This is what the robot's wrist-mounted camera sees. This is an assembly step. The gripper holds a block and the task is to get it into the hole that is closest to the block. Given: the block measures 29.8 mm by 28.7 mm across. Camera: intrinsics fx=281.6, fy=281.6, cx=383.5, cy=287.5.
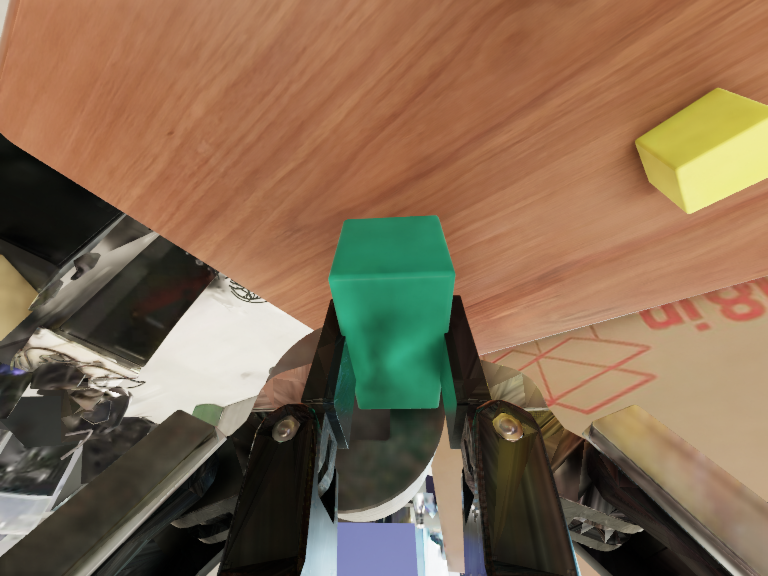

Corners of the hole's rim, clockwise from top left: (319, 357), (391, 357), (389, 440), (303, 438)
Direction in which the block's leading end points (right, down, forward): [0.06, 0.77, 0.64]
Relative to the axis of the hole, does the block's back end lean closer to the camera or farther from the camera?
Farther
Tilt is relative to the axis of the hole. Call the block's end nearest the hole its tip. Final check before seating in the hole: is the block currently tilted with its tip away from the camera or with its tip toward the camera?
It is tilted with its tip 8° toward the camera.
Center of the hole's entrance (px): (350, 394)
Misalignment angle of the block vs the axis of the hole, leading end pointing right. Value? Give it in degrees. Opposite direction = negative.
-1
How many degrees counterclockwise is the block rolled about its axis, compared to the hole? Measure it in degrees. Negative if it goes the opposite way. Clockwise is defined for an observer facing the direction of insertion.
+1
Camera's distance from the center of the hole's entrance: 12.2 cm
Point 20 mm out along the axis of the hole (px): (342, 372)
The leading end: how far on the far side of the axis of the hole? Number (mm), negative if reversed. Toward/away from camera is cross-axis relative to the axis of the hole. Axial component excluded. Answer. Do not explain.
+2
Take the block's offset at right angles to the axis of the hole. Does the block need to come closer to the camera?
Yes.
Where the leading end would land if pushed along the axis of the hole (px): (397, 380)
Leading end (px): (397, 373)
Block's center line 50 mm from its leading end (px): (392, 272)
